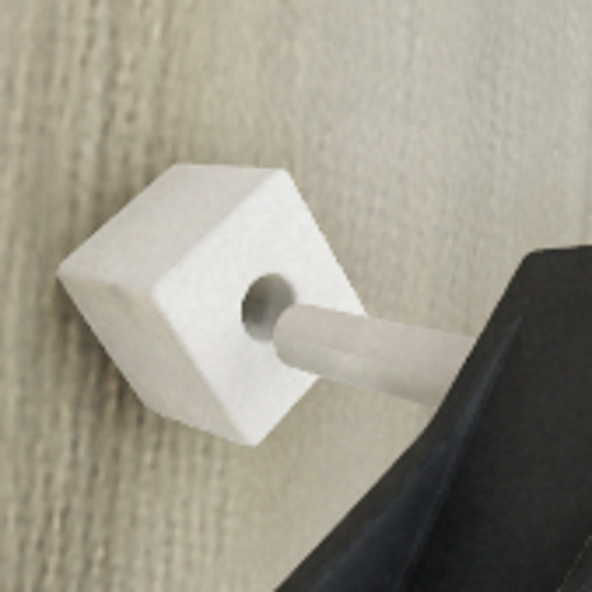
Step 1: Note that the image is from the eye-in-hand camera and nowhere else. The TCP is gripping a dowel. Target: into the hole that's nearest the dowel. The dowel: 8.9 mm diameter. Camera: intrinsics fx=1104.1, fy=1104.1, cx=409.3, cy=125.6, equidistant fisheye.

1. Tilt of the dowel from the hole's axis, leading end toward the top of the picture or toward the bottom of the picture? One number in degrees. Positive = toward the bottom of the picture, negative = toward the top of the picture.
-1
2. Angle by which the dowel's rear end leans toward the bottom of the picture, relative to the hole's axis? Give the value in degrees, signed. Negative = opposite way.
1
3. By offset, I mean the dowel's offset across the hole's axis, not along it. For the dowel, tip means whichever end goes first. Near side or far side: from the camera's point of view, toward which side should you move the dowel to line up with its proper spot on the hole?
Far side
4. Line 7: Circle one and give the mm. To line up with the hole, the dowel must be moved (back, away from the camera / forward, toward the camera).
Back, away from the camera, 4 mm
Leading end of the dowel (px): (297, 335)
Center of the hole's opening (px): (271, 309)
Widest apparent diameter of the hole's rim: 71 px
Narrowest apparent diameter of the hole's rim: 55 px
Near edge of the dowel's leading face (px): (272, 330)
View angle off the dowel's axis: 41°
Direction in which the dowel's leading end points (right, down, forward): [-0.71, -0.02, 0.70]
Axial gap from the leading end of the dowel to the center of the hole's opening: 11 mm
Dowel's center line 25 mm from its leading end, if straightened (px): (436, 365)
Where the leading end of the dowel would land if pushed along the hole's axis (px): (248, 324)
